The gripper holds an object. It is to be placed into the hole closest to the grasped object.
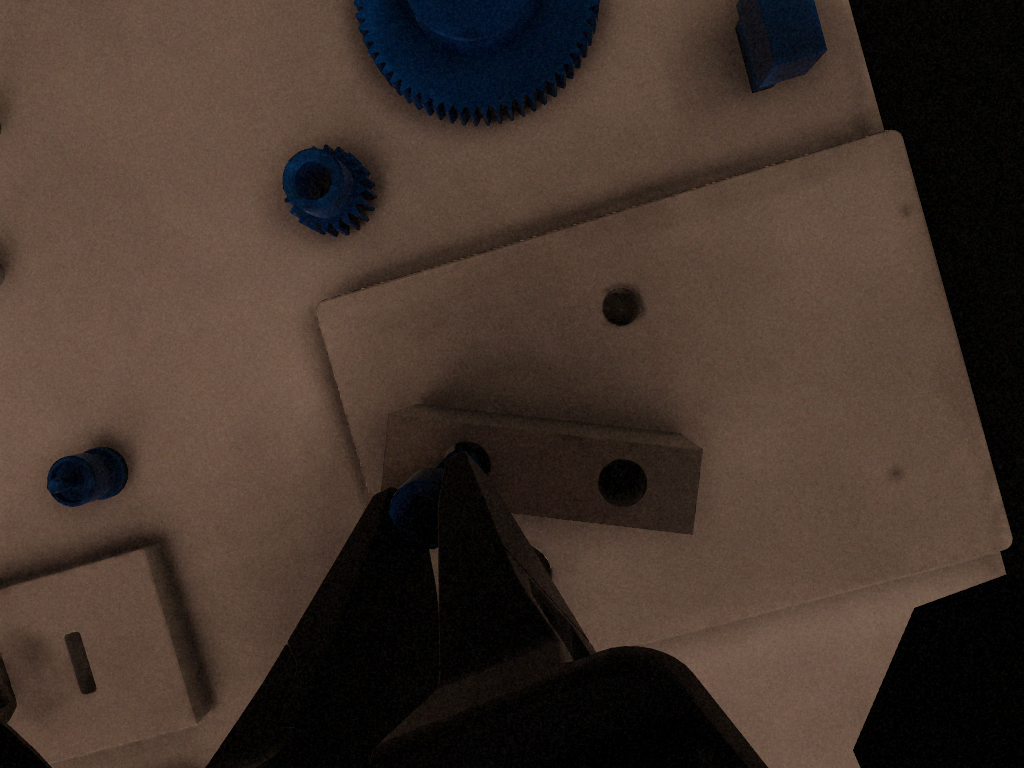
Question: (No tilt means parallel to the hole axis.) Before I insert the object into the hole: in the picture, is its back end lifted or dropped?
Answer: Dropped

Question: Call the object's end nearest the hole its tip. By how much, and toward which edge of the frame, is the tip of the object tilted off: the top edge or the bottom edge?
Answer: 9° toward the top edge

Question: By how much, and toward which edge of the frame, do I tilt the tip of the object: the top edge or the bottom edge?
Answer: 9° toward the bottom edge

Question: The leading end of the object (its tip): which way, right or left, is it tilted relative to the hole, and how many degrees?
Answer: Right, 7°
